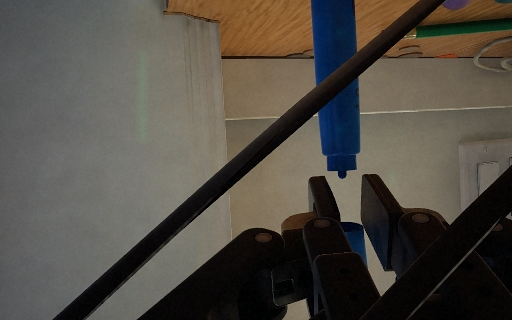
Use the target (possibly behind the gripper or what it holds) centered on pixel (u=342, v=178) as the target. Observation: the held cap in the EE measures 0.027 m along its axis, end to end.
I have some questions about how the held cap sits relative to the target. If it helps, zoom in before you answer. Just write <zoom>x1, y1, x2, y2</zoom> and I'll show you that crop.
<zoom>290, 160, 390, 260</zoom>
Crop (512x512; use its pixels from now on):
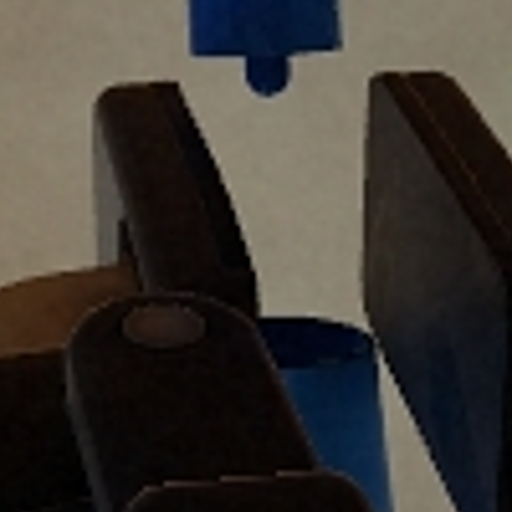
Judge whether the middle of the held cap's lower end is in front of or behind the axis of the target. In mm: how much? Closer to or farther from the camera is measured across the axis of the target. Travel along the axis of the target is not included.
Unclear from this view: probably between 13.0 mm in front and 9.0 mm behind. A closer look or another angle would help.
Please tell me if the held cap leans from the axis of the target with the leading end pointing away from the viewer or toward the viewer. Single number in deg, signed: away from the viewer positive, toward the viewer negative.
-5
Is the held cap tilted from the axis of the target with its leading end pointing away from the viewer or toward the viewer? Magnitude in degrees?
Toward, 5°
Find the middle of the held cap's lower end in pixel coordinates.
(281, 339)
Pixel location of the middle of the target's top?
(269, 93)
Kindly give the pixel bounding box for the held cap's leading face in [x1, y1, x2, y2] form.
[188, 314, 377, 366]
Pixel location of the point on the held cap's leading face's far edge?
(280, 313)
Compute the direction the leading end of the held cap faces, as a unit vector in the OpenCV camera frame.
[-0.05, -0.99, -0.12]
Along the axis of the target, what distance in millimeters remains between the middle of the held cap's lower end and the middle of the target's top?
18.8 mm
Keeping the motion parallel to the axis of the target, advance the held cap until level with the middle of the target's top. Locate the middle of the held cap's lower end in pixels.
(268, 101)
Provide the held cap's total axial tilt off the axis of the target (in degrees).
5°
